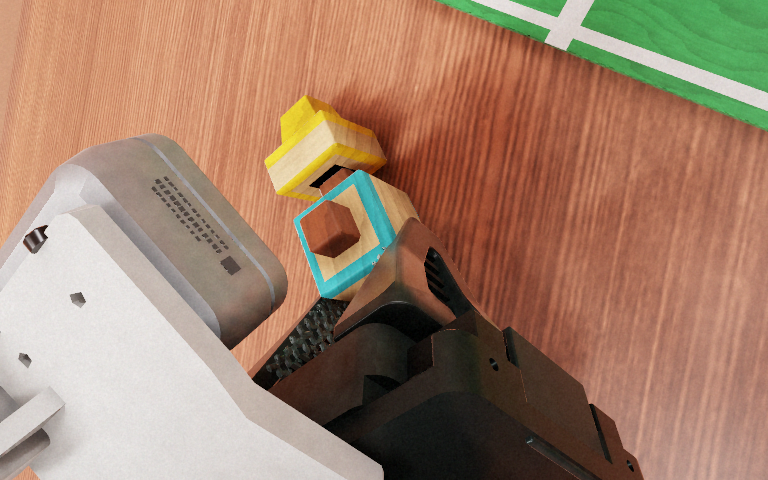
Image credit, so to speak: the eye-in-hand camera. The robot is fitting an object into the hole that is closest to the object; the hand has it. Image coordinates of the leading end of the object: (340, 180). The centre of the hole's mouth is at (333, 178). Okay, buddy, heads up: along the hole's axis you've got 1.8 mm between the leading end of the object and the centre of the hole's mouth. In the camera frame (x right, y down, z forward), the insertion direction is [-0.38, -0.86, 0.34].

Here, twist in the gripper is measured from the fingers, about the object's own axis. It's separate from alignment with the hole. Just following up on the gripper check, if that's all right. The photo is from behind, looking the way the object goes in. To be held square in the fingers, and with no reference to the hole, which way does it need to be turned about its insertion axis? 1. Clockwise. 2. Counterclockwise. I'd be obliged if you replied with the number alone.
2

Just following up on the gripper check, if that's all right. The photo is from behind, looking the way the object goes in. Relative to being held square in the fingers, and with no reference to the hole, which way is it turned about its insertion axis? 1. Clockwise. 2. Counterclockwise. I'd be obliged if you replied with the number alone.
1

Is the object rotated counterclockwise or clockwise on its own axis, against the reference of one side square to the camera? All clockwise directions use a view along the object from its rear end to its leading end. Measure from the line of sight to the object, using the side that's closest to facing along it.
Counterclockwise

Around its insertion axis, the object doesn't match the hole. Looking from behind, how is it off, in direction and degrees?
Clockwise by 4.9°
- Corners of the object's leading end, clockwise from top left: (315, 185), (343, 164), (364, 175), (337, 195)
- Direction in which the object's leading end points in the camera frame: [-0.37, -0.83, 0.42]
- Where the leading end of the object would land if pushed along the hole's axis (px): (338, 176)
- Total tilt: 4.8°
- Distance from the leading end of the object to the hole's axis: 1.9 mm
